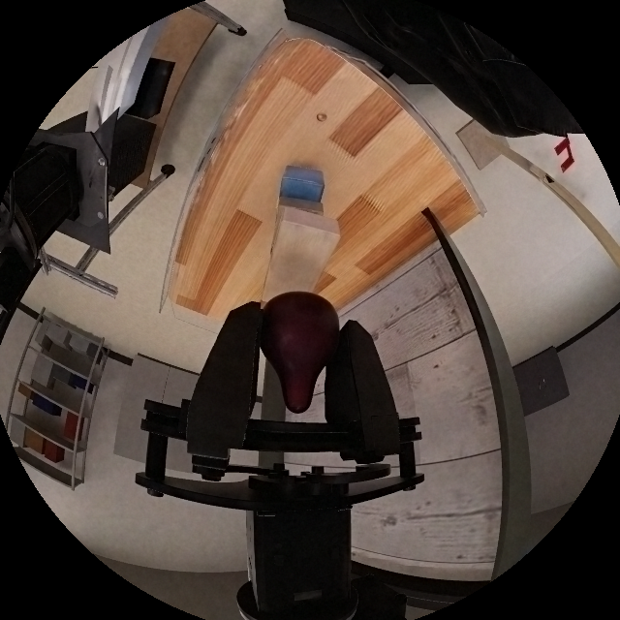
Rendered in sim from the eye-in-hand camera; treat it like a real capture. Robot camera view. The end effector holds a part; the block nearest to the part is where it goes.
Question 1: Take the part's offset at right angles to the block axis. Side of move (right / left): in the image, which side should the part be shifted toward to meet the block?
Left
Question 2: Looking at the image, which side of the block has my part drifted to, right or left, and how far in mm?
Right, 3.0 mm
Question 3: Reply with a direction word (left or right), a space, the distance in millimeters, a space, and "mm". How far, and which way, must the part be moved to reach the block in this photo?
left 3.0 mm
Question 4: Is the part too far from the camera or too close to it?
Too close to the camera, by 10.2 mm.
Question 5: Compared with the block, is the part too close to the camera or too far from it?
Too close
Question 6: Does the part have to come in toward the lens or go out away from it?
out
